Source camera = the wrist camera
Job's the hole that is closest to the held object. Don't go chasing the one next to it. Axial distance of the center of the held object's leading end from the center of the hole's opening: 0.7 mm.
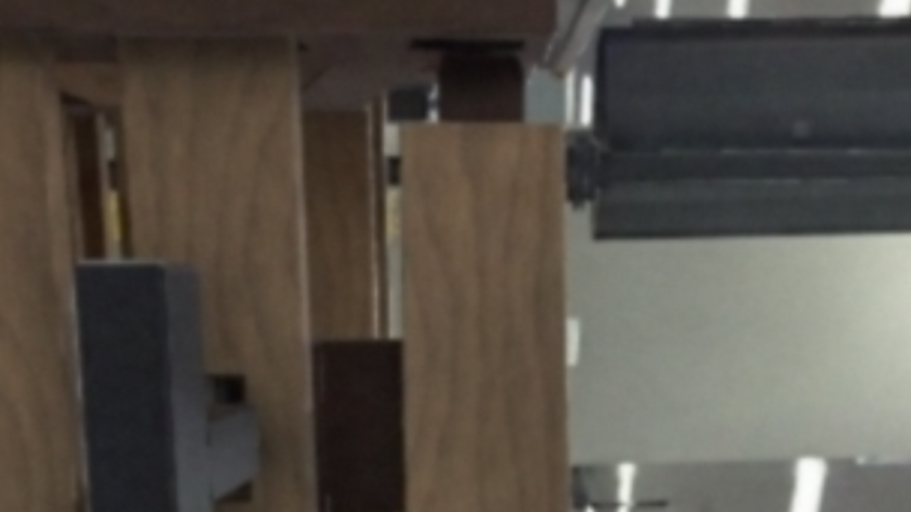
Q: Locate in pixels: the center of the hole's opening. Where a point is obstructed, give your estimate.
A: [465, 45]
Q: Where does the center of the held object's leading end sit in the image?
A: [480, 59]
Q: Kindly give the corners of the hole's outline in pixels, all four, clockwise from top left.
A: [409, 39], [520, 40], [518, 50], [411, 49]
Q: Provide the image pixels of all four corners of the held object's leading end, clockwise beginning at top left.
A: [438, 52], [521, 53], [520, 65], [439, 65]
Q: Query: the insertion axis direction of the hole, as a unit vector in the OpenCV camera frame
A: [-0.01, -0.99, -0.16]
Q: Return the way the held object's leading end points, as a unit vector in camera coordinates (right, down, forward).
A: [-0.02, -1.00, 0.02]
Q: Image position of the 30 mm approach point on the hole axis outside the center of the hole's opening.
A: [469, 273]
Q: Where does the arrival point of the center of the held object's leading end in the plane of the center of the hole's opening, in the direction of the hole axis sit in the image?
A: [479, 53]
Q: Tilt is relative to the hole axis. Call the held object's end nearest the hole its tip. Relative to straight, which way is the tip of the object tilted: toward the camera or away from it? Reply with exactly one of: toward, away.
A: away
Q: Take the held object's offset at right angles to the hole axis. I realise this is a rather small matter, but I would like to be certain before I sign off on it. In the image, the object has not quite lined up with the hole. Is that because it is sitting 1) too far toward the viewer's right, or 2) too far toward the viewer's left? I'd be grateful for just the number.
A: 1
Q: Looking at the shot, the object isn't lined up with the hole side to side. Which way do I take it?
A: Left
